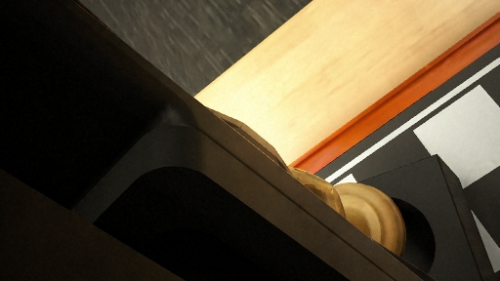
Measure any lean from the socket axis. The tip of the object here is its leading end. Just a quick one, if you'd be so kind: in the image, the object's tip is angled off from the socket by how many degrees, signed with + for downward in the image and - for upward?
-4°
